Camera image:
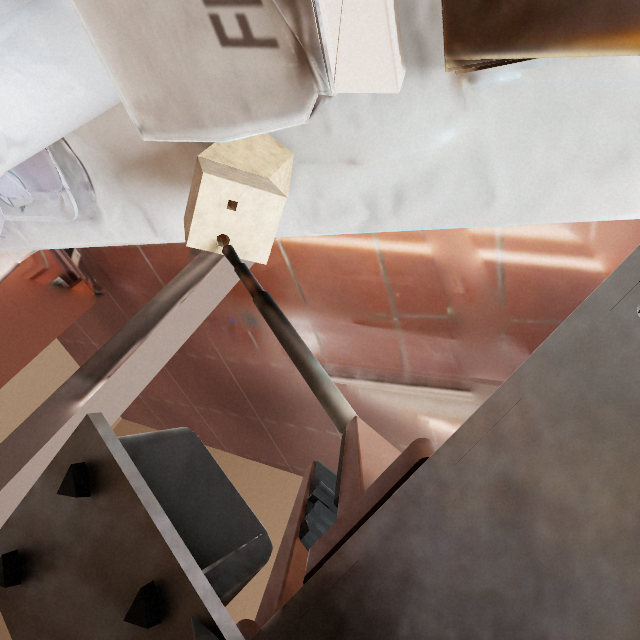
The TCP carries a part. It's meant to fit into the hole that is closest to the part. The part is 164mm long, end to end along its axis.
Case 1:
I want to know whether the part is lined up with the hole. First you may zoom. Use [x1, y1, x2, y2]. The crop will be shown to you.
[160, 210, 260, 310]
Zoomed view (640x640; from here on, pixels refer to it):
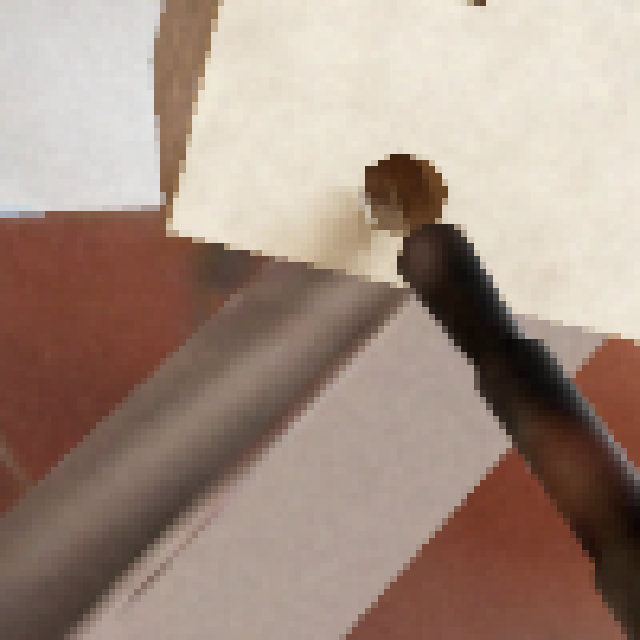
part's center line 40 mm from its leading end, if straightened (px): (491, 438)
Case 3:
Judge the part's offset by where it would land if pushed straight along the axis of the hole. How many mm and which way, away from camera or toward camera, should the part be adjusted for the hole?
1.7 mm toward the camera.
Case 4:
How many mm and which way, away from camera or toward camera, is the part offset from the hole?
1.7 mm away from the camera.
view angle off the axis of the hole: 19°
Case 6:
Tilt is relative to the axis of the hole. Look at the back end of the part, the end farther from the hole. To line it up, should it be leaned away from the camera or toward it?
Toward it
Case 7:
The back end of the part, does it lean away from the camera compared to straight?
Yes
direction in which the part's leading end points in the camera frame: [-0.48, -0.59, 0.65]
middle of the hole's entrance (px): (403, 195)
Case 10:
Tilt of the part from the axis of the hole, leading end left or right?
left
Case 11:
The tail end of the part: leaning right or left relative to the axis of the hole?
right
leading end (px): (430, 251)
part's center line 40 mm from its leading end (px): (613, 515)
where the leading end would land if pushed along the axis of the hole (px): (417, 210)
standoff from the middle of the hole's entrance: 10.6 mm
